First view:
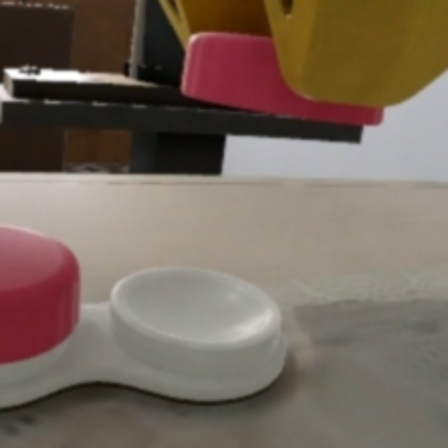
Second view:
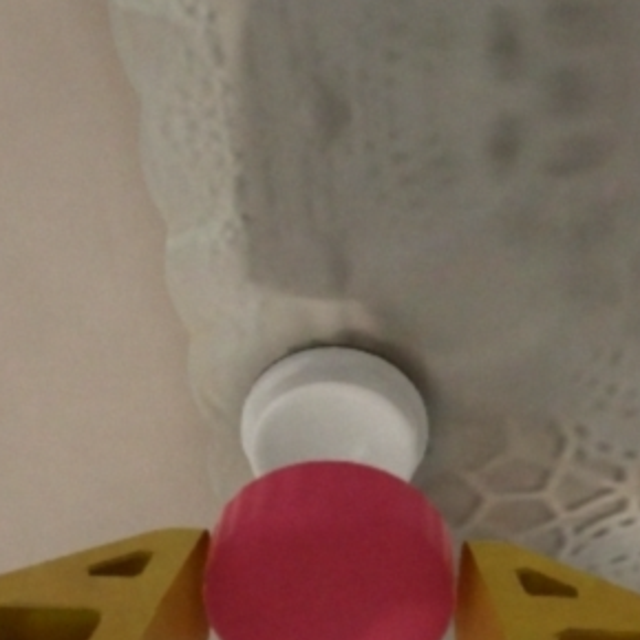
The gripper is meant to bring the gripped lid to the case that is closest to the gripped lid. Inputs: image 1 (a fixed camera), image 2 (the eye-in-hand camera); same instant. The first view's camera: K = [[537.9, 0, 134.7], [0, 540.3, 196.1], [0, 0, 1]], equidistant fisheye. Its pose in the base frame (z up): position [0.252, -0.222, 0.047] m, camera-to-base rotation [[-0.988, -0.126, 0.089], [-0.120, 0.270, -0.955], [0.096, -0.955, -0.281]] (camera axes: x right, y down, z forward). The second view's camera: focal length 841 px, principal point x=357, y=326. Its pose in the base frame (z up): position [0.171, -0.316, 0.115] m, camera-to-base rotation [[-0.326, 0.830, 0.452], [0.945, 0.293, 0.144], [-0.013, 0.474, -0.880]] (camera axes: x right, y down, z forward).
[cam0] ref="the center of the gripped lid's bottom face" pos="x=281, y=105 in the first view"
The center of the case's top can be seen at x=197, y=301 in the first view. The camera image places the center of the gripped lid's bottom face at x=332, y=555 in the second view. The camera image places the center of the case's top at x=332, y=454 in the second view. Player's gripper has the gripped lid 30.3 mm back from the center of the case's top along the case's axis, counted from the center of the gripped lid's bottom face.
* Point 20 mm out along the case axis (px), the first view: x=216, y=172
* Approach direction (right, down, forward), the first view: [-0.10, 0.95, 0.28]
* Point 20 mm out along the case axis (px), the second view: x=326, y=546
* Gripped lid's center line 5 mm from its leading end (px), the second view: x=329, y=587
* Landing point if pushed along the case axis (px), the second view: x=339, y=411
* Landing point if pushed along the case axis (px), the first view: x=248, y=303

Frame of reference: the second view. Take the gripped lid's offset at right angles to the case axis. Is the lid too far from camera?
No

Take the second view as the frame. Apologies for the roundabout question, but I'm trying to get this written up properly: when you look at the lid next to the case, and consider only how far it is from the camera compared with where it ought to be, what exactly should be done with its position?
Move it farther from the camera

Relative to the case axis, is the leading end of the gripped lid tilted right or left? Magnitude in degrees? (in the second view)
0°

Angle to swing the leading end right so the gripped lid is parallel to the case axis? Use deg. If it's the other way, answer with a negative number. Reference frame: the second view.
0
